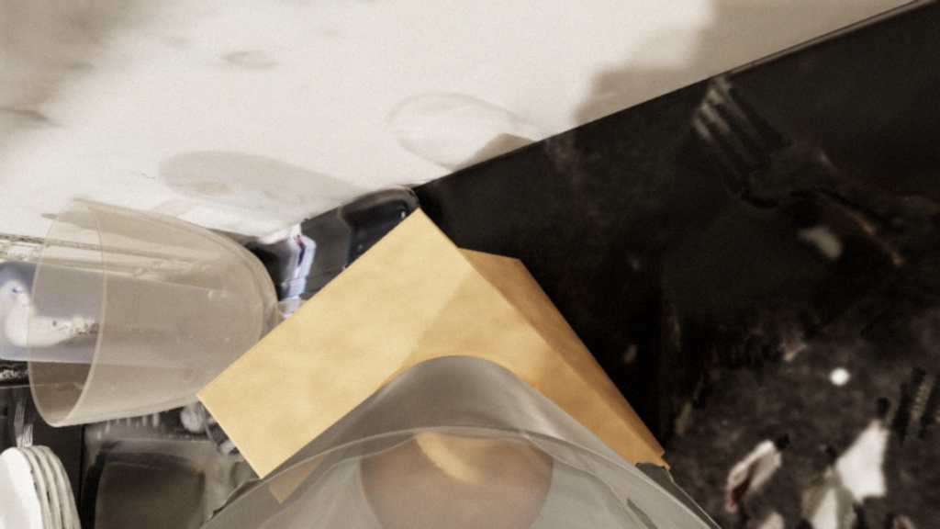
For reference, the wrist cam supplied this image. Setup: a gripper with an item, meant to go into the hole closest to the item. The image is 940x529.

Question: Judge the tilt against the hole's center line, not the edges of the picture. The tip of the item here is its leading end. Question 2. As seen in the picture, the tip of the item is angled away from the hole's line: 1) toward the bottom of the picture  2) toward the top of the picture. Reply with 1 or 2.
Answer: 2
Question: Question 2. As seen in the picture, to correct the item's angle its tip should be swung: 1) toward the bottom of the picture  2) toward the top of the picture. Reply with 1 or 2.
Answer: 1
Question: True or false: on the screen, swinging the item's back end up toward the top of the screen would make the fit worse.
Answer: False
